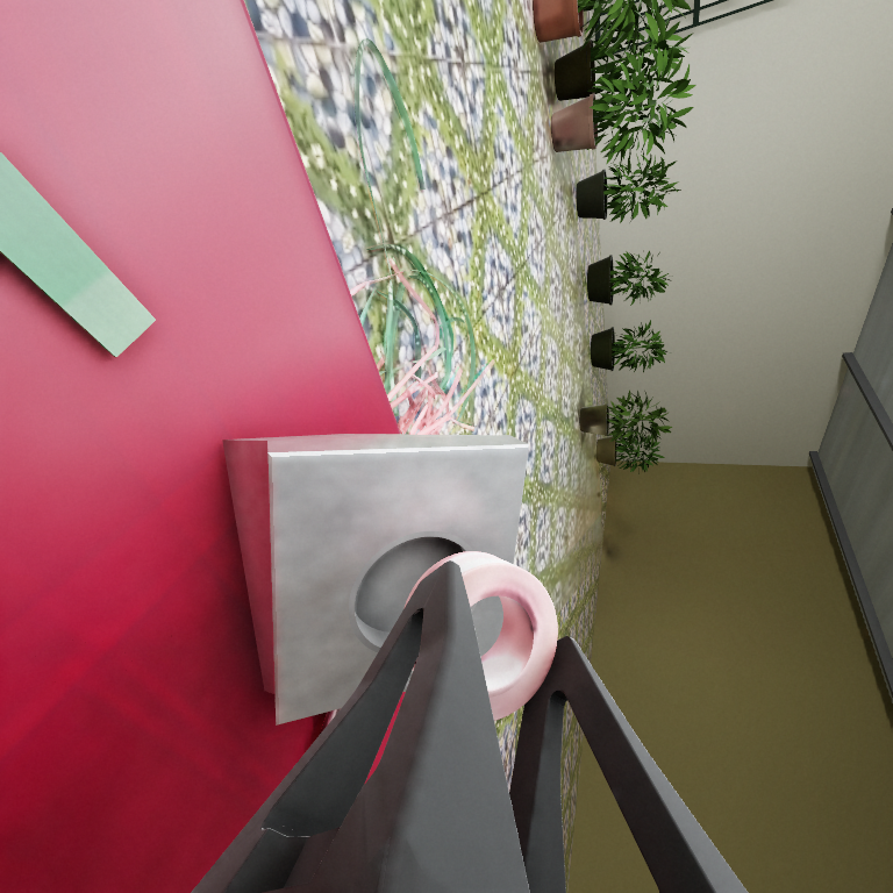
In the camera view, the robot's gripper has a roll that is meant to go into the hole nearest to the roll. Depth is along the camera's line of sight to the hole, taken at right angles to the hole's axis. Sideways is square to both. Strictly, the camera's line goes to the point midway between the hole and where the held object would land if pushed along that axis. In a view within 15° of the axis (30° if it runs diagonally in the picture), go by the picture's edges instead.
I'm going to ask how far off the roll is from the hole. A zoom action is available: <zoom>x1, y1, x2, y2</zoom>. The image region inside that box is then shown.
<zoom>320, 450, 590, 720</zoom>
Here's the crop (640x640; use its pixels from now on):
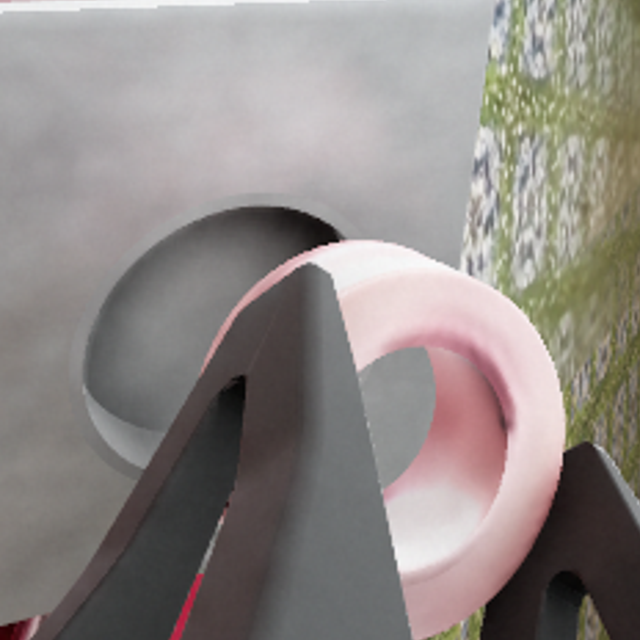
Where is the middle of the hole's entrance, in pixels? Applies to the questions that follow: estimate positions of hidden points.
[236, 345]
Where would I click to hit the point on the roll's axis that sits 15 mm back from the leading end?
[399, 447]
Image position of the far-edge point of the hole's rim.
[298, 441]
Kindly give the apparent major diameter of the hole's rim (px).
314 px
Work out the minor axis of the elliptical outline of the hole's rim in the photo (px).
243 px
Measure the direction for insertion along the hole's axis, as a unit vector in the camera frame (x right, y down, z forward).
[-0.38, -0.26, 0.89]
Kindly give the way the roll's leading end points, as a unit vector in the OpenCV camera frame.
[-0.36, 0.03, 0.93]
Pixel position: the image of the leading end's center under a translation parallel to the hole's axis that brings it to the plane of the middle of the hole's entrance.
[292, 321]
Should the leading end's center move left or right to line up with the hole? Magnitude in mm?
left, 9 mm
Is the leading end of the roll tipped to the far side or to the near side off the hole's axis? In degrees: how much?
far side, 15°
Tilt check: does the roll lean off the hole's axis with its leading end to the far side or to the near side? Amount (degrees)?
far side, 15°
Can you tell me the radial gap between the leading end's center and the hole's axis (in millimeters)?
9 mm
